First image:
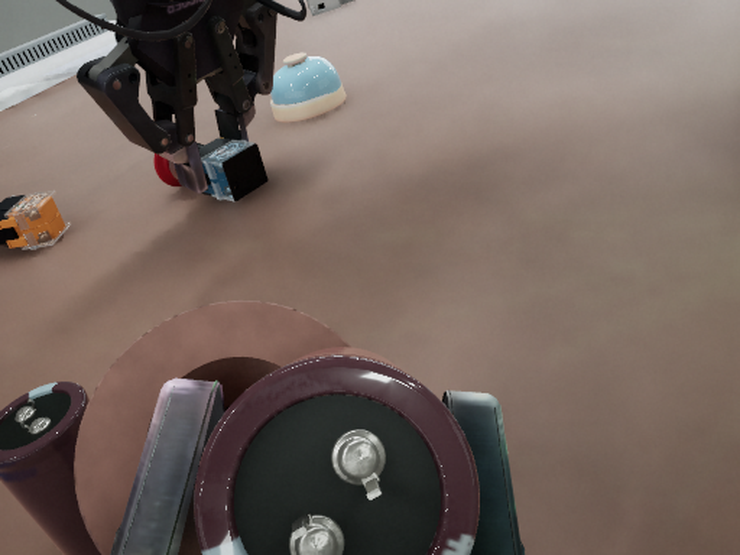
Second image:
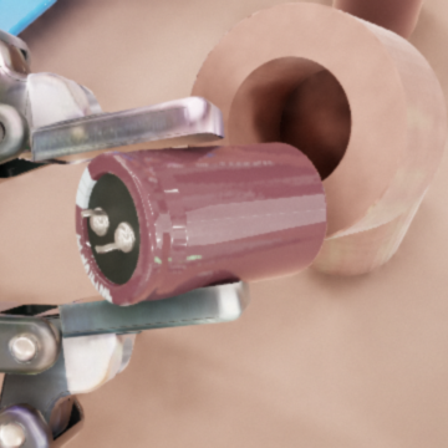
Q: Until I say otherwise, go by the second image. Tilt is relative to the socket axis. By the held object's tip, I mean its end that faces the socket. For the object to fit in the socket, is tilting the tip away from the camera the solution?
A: Yes
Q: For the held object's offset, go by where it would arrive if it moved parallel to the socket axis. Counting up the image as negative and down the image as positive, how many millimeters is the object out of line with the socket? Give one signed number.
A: +19.4 mm
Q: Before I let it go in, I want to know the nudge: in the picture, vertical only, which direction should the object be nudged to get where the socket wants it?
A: Up
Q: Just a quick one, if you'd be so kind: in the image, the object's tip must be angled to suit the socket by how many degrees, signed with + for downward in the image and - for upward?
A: +2°
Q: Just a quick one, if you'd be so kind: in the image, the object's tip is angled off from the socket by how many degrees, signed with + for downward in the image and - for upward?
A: -2°
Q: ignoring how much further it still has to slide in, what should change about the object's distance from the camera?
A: make it farther
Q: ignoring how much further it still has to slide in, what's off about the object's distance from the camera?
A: it's too close
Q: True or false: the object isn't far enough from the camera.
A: True
